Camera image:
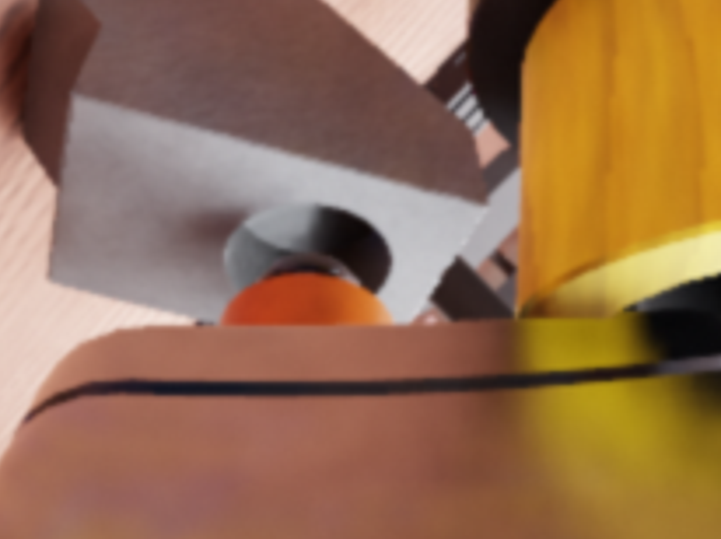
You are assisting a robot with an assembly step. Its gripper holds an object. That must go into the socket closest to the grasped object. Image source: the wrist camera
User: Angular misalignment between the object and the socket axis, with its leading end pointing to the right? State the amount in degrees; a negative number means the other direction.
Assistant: 0
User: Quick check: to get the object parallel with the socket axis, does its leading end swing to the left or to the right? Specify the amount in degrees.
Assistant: 0°
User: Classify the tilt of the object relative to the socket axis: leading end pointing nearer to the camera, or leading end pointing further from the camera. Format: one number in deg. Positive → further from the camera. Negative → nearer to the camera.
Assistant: 6
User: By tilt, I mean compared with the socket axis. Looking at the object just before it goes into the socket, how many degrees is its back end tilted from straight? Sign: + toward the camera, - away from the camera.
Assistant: +6°
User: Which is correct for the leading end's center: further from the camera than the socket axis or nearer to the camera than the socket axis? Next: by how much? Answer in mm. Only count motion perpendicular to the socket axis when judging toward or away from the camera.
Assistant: 0 mm
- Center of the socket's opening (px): (307, 264)
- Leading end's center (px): (307, 286)
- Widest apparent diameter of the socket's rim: 168 px
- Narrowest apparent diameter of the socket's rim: 112 px
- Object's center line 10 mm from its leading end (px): (306, 323)
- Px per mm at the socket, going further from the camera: 3.4
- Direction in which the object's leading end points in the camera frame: [-0.02, -0.55, 0.84]
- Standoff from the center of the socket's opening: 6 mm
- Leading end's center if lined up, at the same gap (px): (307, 286)
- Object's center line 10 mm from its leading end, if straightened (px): (306, 327)
